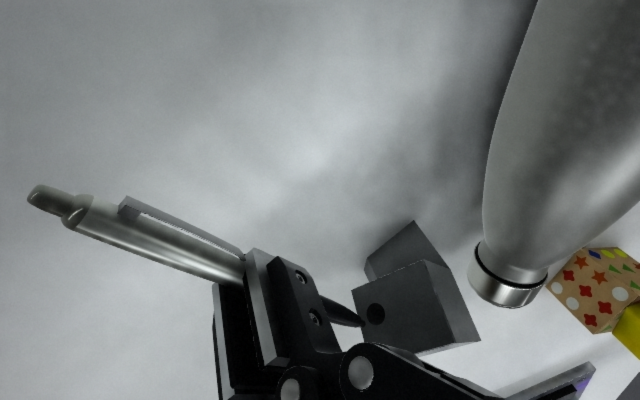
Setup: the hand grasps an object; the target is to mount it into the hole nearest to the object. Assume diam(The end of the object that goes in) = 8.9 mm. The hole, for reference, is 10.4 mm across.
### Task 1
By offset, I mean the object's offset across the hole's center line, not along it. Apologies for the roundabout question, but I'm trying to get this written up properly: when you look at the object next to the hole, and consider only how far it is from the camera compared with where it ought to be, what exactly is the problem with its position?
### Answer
It's too far from the camera

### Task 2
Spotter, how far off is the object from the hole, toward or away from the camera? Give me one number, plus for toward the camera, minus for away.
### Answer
-5.1 mm

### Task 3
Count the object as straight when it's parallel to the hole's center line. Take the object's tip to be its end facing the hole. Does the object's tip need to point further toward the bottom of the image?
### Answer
No

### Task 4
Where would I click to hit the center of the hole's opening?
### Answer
(375, 314)

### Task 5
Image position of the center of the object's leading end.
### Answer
(363, 324)

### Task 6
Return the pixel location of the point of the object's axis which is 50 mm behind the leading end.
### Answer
(298, 297)

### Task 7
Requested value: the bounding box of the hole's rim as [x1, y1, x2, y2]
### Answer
[366, 303, 384, 325]

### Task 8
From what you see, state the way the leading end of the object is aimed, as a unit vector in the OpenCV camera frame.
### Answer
[0.59, 0.46, 0.66]

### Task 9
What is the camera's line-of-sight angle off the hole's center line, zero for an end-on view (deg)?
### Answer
30.2 degrees

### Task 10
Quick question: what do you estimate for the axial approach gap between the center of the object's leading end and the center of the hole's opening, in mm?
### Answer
3.5 mm

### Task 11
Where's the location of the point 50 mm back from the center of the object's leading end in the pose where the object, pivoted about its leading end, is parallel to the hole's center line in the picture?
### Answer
(291, 322)

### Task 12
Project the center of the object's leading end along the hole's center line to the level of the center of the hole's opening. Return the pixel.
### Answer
(366, 324)

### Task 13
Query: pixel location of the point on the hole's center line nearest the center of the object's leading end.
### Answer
(371, 313)
